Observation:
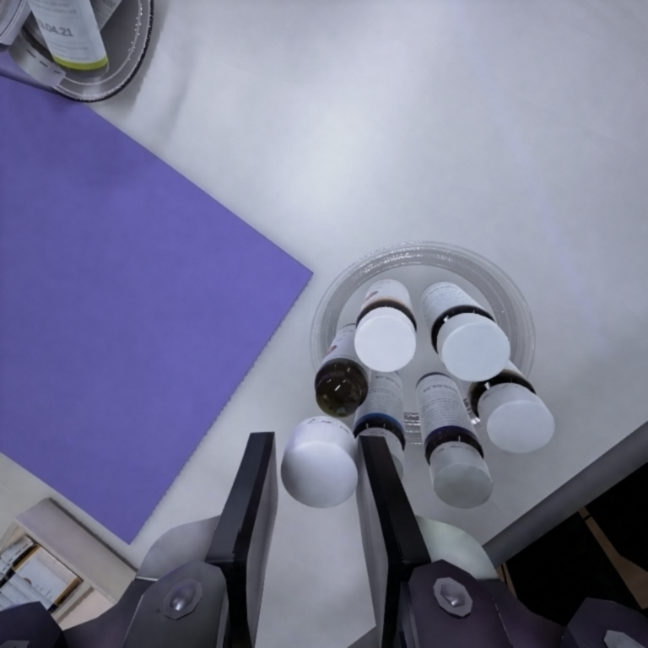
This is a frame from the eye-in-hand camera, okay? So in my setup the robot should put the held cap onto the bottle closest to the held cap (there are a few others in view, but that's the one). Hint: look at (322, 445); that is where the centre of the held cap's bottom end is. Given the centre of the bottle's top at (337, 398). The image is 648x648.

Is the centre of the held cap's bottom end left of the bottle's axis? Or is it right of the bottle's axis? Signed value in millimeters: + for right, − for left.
0
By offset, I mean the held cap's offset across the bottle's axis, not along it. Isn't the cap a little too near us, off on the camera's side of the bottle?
Yes
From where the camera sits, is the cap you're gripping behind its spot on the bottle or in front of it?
In front
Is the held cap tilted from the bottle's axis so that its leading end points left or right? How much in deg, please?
left, 7 deg
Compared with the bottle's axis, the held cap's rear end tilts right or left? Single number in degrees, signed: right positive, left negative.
7
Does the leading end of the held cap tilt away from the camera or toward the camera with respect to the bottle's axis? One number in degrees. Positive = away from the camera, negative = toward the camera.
5
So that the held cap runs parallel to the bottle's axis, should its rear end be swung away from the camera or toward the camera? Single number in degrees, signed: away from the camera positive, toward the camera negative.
5
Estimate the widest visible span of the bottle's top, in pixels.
45 px
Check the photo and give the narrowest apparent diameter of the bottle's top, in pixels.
39 px
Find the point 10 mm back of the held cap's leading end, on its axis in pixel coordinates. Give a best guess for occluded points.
(320, 467)
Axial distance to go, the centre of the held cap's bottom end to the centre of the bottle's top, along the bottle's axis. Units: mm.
31 mm
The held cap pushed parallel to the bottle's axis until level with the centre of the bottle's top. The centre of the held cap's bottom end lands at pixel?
(338, 394)
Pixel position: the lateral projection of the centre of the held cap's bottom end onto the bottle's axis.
(321, 450)
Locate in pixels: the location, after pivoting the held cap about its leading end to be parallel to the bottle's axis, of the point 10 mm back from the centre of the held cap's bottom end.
(315, 468)
